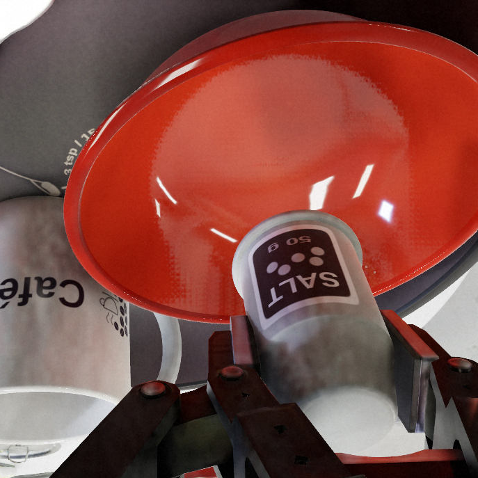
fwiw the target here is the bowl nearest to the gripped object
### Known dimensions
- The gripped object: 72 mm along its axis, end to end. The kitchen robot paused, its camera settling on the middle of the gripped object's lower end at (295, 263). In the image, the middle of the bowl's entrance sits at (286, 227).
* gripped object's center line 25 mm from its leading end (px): (308, 308)
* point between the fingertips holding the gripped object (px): (307, 338)
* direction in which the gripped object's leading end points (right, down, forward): [-0.03, -0.58, 0.82]
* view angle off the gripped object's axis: 36.3 degrees
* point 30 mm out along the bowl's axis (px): (302, 297)
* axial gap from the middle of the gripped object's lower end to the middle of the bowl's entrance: 15.4 mm
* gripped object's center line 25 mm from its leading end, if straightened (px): (309, 326)
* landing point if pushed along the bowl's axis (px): (288, 229)
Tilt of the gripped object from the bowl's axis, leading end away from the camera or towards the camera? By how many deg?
22.9 degrees away
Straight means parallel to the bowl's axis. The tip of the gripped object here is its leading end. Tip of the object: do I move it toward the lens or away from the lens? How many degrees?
Toward the lens, 22.9°
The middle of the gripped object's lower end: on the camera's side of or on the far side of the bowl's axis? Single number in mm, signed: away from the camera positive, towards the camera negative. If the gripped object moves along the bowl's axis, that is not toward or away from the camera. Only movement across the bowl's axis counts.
1.2
